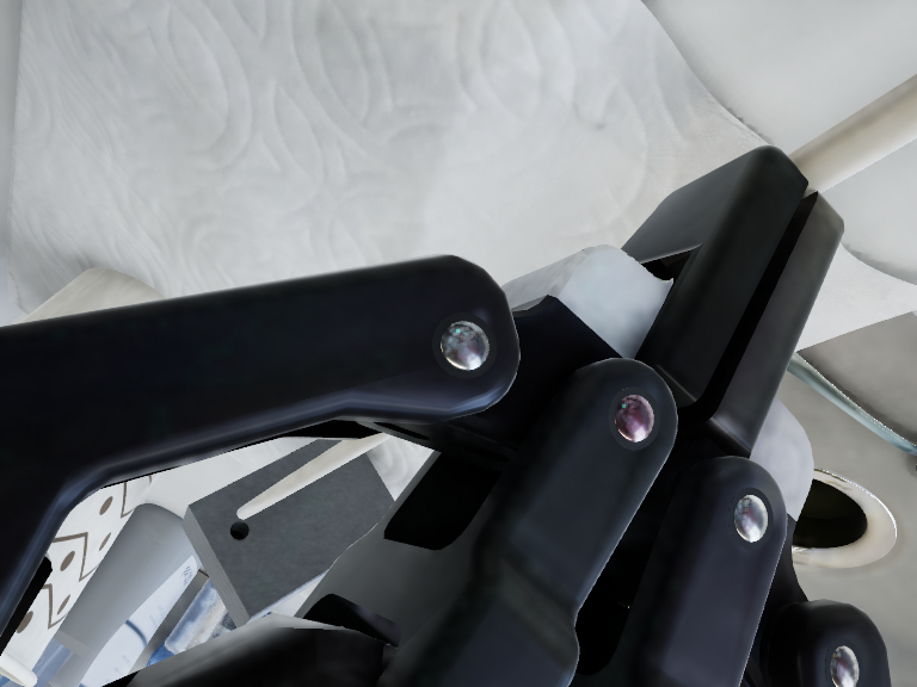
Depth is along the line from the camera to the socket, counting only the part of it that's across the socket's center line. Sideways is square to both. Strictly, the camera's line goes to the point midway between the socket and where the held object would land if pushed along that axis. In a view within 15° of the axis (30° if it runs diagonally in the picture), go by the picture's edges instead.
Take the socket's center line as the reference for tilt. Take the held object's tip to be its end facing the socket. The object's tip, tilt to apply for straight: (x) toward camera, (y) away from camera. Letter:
y
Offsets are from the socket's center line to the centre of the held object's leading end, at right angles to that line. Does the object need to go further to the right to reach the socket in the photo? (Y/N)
Y
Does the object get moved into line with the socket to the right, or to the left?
right
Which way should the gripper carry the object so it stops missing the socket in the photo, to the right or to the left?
It should carry it to the right.
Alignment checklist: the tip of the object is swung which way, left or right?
left
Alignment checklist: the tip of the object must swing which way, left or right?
right
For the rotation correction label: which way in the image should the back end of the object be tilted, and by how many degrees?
Left, 13°
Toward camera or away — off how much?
1.7 mm toward the camera.
